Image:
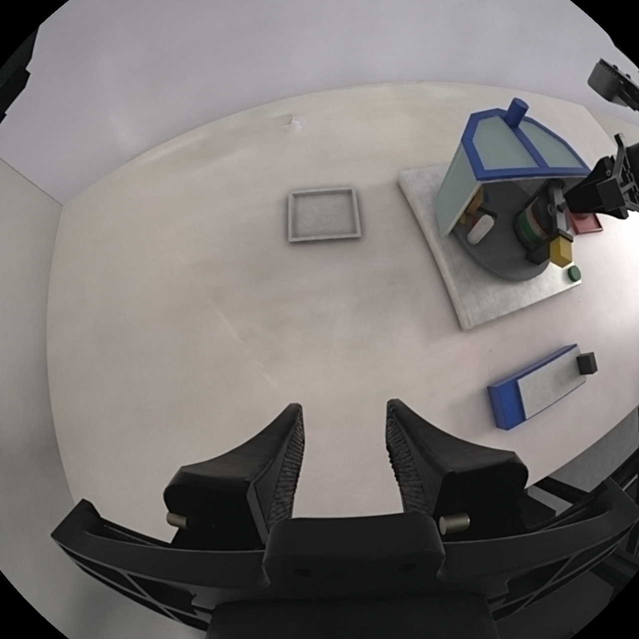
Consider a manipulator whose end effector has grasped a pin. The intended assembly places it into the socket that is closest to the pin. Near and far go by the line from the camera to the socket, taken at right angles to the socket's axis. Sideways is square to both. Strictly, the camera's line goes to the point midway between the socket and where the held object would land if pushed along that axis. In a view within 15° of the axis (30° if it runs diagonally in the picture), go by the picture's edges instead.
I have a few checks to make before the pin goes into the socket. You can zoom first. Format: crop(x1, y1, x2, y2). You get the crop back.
crop(520, 160, 620, 260)
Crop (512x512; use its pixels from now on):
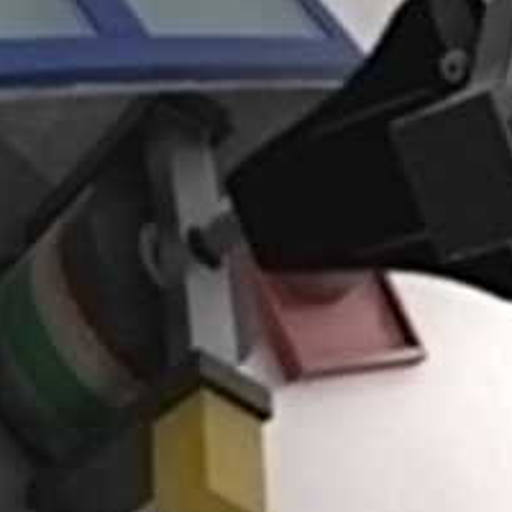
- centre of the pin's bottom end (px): (210, 243)
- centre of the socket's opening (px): (204, 247)
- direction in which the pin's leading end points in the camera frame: [-0.03, 0.11, 0.99]
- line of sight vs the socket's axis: 56 deg
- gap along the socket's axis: 2.3 mm
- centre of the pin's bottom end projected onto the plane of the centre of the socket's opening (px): (204, 248)
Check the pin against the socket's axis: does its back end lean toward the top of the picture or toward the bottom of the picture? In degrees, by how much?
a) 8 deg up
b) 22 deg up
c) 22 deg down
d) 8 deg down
d
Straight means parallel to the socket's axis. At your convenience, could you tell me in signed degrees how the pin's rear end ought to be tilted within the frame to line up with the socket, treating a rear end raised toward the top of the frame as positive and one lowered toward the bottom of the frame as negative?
+8°
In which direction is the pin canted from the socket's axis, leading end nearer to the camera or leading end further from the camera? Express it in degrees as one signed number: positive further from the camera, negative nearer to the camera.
-2
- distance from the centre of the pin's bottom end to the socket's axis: 0.3 mm
